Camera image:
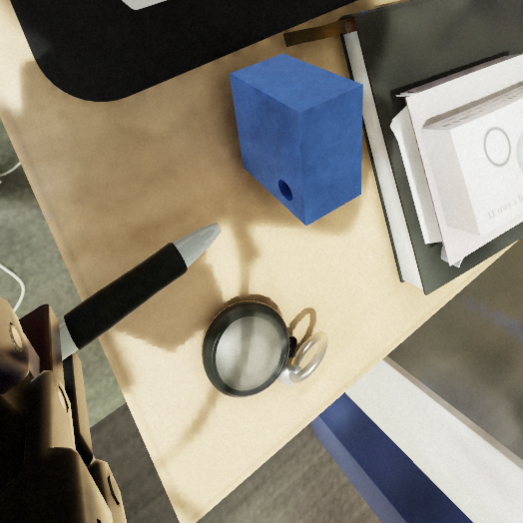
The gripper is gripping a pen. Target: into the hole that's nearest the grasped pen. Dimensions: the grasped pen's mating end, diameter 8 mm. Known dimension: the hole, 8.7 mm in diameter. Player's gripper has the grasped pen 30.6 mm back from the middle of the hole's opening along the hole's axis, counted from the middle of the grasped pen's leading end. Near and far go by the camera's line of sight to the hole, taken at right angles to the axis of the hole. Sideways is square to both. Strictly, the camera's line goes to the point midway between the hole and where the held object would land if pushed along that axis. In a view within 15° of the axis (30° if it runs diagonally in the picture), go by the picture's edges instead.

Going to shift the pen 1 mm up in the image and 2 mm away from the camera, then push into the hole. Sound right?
No. Tilt the pen's rear end 7.4° up in the image, pivoting on its leading end. Then make that move, and slide it straight in.
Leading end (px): (218, 226)
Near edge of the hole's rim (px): (289, 187)
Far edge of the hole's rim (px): (281, 192)
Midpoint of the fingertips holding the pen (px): (29, 357)
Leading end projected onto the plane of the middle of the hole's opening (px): (287, 190)
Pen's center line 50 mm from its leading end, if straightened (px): (80, 299)
